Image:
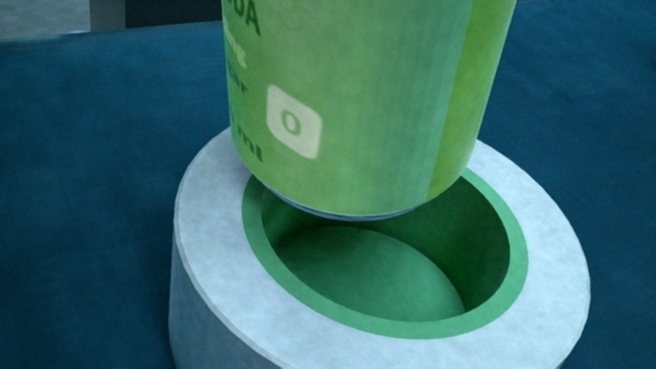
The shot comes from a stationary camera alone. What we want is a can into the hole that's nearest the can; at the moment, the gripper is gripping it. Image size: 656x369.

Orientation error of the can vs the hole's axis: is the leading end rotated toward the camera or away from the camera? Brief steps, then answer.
Leading end at (350, 143)
30 mm back along its center line: (361, 39)
If it were straight, that would be at (378, 32)
The difference has a component of 9.7 px toward the camera
At about 2.24 px/mm, that's 9.7 / 2.24 = 4.3 mm
Its upper end leans asin(4.3 / 30) = 8° that way, so its leading end points away from the camera
Answer: Away
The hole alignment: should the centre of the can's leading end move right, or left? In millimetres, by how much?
Right, 13.1 mm
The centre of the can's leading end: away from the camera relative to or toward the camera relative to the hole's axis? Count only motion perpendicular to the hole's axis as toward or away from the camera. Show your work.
Leading end at (350, 143), hole at (387, 219)
Gap along the axis ≈ 7.2 mm
Pushed straight in, it lands at (344, 166)
Its miss has a component of 39.2 px away from the camera
Scale that way ≈ 2.68 px/mm
Offset = 39.2 / 2.68 = 14.6 mm
Answer: Away
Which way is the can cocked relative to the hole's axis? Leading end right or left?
Right
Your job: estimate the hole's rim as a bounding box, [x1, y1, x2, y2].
[261, 141, 509, 321]
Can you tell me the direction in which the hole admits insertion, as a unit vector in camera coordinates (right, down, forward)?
[-0.18, 0.75, 0.64]
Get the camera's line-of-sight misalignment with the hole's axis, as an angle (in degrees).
49 degrees
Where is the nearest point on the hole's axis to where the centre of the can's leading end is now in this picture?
(394, 196)
